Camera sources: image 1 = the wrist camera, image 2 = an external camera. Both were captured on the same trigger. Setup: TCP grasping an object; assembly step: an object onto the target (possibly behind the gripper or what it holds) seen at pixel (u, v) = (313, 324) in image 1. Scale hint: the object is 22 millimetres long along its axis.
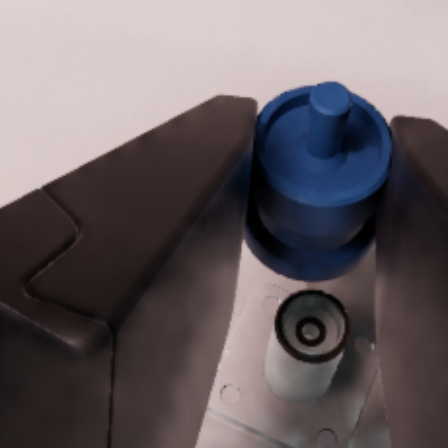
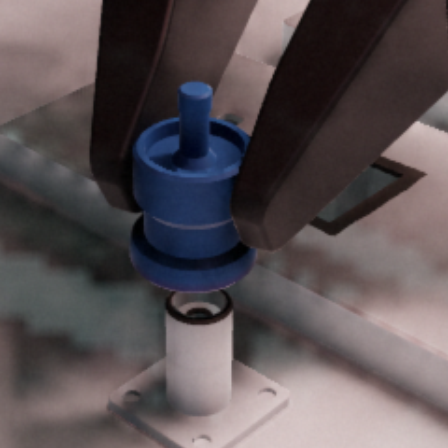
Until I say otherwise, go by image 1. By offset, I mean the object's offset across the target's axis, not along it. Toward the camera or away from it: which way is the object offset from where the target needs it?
Away
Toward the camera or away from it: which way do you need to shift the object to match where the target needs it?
Toward
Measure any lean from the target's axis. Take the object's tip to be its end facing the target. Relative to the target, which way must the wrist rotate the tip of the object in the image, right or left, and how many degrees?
Left, 2.1 degrees
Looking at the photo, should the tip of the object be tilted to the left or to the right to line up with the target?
To the left.
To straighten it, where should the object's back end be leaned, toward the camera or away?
It should be leaned toward the camera.
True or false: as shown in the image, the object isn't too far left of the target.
False
